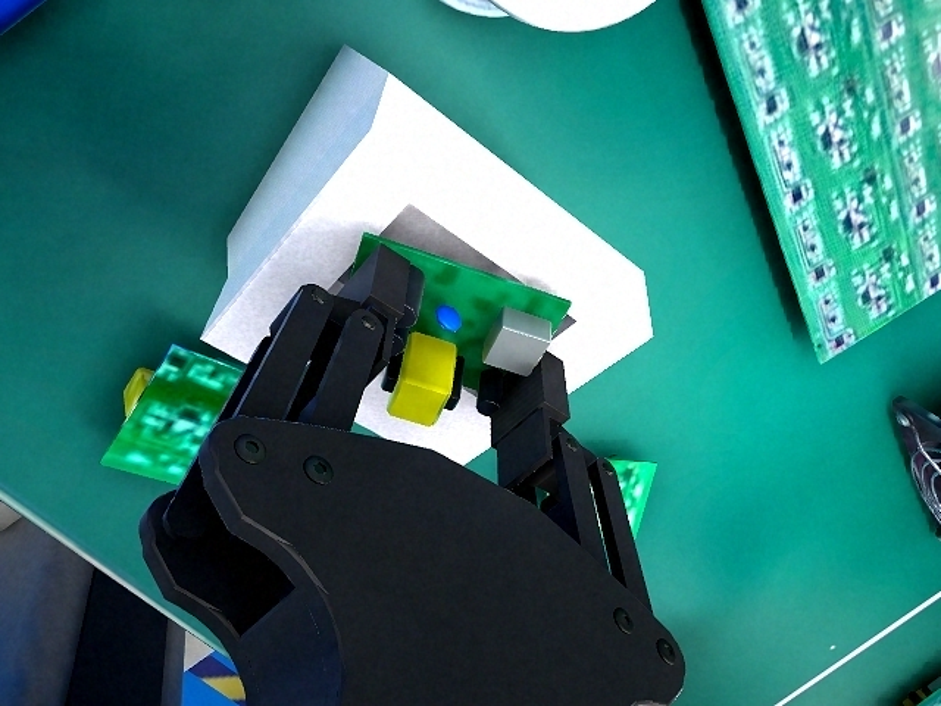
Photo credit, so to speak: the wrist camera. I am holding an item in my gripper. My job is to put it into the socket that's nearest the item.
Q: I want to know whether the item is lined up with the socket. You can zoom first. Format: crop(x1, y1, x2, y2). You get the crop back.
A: crop(260, 20, 730, 490)
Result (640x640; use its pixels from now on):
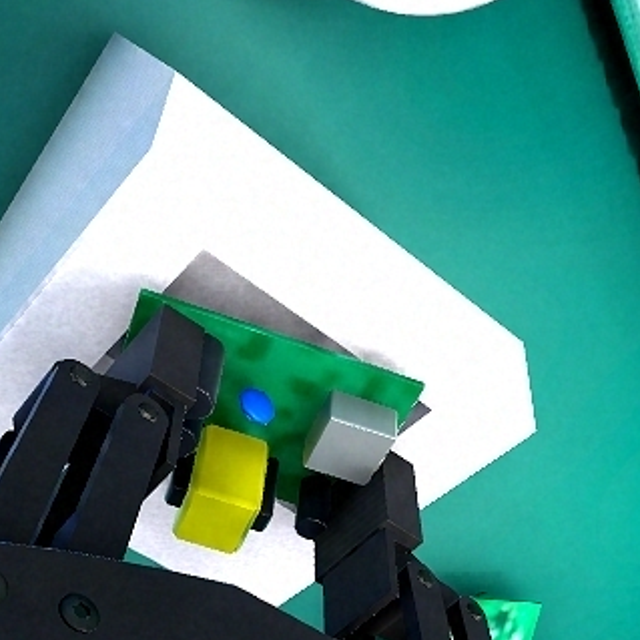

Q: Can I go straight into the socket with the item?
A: No. Roll the item 20 deg clockwise, as seen from its back end. Then slide it straight in.

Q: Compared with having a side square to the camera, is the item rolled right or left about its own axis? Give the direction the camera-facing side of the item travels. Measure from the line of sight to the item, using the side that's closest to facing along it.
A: right
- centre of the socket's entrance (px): [254, 396]
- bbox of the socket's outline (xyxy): [77, 248, 432, 513]
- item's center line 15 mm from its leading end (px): [241, 474]
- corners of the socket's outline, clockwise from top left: [203, 248], [432, 410], [294, 513], [77, 383]
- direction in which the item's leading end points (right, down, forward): [0.09, -0.71, 0.70]
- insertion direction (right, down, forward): [0.07, -0.71, 0.70]
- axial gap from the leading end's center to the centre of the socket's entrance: 4.2 mm
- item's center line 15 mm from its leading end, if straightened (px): [243, 474]
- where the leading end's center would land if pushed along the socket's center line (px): [254, 394]
